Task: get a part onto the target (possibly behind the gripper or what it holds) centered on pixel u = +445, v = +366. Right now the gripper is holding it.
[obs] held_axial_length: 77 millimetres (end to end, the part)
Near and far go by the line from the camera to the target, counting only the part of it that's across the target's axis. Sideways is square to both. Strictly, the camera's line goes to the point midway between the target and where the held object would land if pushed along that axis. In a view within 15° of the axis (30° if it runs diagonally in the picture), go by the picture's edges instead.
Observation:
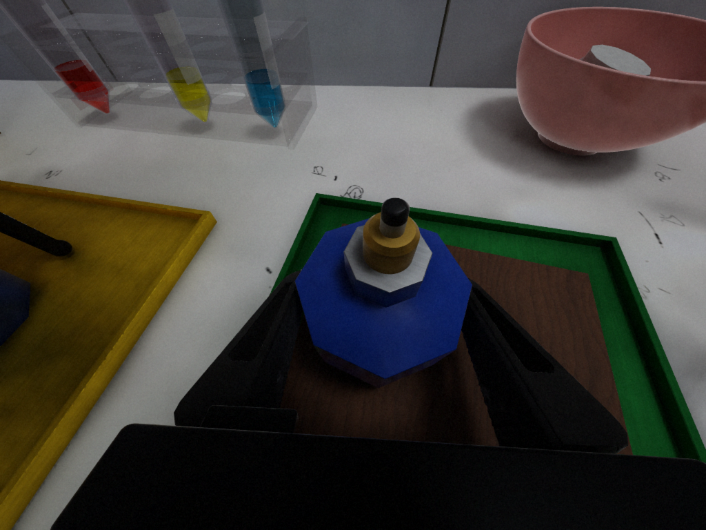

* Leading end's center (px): (377, 312)
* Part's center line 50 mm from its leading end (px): (386, 261)
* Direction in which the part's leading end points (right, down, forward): [0.02, 0.50, 0.87]
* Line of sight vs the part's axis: 20°
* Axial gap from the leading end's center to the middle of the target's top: 8 mm
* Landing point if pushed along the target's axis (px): (376, 318)
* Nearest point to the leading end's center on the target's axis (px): (450, 362)
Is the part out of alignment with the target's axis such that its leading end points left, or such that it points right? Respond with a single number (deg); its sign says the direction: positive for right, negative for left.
-2
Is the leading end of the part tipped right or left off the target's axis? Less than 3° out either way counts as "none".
none
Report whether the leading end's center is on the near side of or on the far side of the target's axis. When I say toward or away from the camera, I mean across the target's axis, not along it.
Far side
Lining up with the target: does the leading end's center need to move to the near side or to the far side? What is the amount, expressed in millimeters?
Near side, 3 mm
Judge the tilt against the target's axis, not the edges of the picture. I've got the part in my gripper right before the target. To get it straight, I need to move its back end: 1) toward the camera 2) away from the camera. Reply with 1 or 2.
2
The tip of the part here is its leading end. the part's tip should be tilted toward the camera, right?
yes
